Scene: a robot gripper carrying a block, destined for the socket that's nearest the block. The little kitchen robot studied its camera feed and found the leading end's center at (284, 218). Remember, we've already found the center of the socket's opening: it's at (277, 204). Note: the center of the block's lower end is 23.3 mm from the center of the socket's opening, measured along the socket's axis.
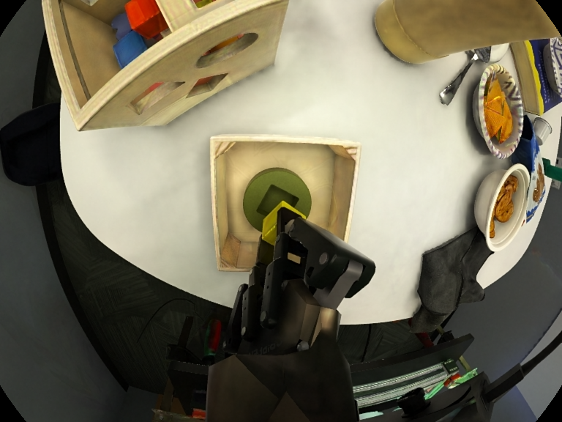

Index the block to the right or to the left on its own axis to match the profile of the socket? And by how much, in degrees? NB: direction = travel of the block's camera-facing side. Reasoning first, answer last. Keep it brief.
Across its leading end, its midline runs from (272, 210) to (295, 225)
Matched to the socket, that would run from (270, 211) to (297, 224)
So it's rolled about 10° to the right
=> left, 10 degrees
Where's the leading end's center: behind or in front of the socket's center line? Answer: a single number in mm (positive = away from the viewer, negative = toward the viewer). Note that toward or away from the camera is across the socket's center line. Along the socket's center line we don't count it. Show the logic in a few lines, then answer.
Leading end at (284, 218), socket at (277, 204)
Gap along the axis ≈ 23.3 mm
Pushed straight in, it lands at (282, 209)
Its miss has a component of 5.7 px away from the viewer
Scale that way ≈ 0.89 px/mm
Offset = 5.7 / 0.89 = 6.4 mm
=> +6.4
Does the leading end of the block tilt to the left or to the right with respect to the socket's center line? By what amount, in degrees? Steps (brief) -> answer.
Leading end at (284, 218)
10 mm back along its center line: (284, 224)
If it were straight, that would be at (285, 222)
The difference has a component of 1.3 px to the left
At about 1.07 px/mm, that's 1.3 / 1.07 = 1.2 mm
Its tail end leans asin(1.2 / 10) = 7° that way, so its leading end points to the right
=> right, 7 degrees
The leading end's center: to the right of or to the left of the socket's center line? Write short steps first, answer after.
Leading end at (284, 218), socket at (277, 204)
Gap along the axis ≈ 23.3 mm
Pushed straight in, it lands at (282, 209)
Its miss has a component of 3.6 px to the right
Scale that way ≈ 0.94 px/mm
Offset = 3.6 / 0.94 = 3.8 mm
=> right
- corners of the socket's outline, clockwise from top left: (271, 183), (299, 198), (283, 225), (255, 211)
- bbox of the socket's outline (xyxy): [255, 183, 299, 225]
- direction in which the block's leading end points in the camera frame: [-0.01, -0.58, 0.82]
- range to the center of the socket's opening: 24.0 cm
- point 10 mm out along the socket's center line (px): (278, 208)
